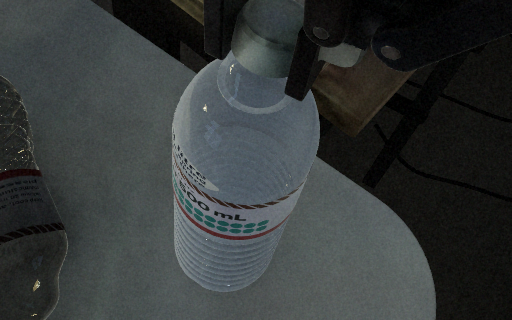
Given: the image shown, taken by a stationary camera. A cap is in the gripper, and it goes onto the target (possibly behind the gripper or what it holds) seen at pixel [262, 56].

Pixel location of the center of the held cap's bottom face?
(268, 49)
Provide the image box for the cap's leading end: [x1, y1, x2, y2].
[230, 22, 305, 78]
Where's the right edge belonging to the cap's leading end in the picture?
(305, 59)
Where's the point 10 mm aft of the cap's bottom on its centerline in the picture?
(275, 27)
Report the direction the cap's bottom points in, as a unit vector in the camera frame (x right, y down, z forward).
[-0.22, 0.57, 0.79]
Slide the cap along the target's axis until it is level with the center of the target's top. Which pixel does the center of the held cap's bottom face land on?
(267, 55)
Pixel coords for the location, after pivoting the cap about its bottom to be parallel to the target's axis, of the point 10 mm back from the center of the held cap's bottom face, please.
(272, 29)
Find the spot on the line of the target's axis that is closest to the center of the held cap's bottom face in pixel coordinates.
(263, 50)
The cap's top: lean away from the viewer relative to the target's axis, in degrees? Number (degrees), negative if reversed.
+7
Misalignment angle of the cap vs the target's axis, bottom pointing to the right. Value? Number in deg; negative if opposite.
-5
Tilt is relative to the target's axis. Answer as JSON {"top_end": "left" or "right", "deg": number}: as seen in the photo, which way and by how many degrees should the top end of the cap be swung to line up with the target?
{"top_end": "left", "deg": 5}
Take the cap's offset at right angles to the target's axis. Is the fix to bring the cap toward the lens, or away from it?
Toward the lens, 1.1 mm.
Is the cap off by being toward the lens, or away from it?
Away from the lens, 1.1 mm.
